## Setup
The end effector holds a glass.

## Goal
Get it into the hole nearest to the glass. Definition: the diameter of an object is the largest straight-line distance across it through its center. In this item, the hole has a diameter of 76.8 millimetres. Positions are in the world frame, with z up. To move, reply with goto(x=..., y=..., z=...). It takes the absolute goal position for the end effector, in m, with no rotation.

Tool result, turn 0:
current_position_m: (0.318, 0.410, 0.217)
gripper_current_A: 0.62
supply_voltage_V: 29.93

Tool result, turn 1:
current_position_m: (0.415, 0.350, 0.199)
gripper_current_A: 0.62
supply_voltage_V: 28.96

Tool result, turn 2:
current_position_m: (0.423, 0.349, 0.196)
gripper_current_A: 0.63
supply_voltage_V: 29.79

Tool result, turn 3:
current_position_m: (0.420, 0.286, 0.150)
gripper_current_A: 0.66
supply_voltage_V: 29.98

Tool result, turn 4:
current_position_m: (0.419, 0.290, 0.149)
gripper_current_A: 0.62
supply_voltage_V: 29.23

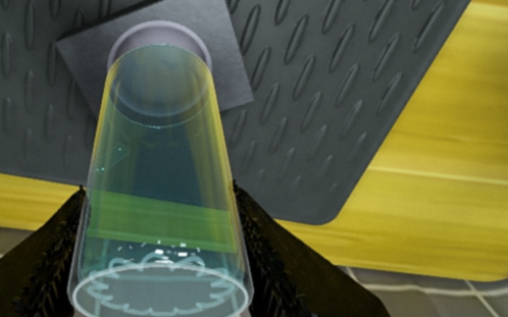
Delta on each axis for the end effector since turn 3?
(-0.001, 0.004, -0.001)
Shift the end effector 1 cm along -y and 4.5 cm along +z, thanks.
goto(x=0.419, y=0.280, z=0.194)
